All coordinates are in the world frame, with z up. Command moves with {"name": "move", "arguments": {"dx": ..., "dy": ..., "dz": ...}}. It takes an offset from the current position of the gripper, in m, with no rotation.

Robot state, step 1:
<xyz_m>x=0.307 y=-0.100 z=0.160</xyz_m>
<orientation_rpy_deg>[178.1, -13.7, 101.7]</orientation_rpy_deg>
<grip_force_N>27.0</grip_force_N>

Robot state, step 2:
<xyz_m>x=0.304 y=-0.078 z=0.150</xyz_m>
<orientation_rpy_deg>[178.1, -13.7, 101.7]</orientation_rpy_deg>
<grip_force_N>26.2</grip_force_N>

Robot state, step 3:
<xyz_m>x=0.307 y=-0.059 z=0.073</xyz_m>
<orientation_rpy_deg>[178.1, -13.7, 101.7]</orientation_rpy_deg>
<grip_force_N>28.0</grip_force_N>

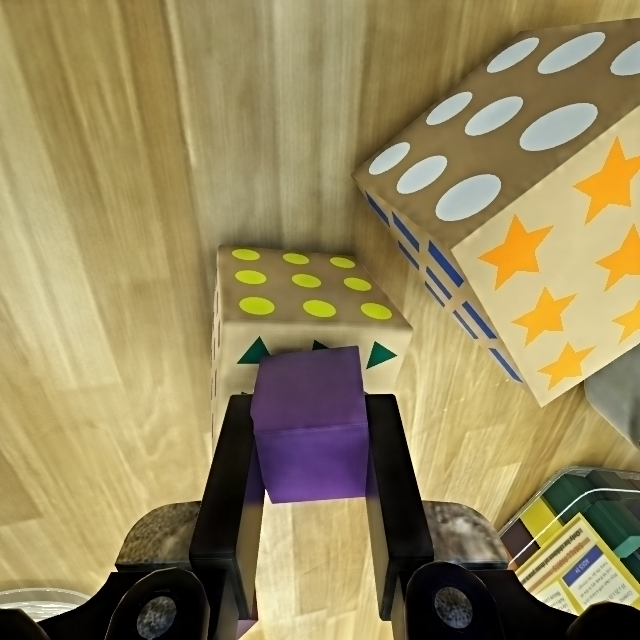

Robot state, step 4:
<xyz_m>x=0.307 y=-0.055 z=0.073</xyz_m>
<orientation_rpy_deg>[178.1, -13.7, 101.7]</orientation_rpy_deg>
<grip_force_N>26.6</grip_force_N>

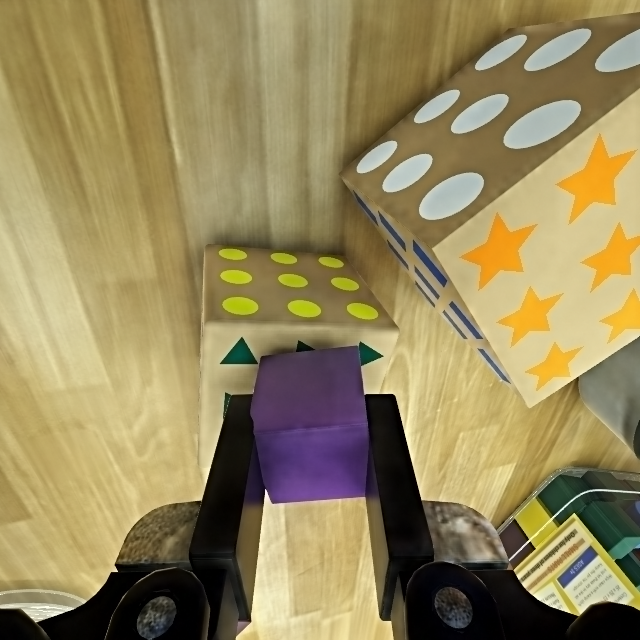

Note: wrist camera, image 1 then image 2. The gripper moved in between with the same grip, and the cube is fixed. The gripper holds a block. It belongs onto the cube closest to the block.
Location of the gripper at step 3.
x=0.307 y=-0.059 z=0.073
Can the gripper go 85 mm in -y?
{"name": "move", "arguments": {"dx": 0.000, "dy": -0.085, "dz": 0.000}}
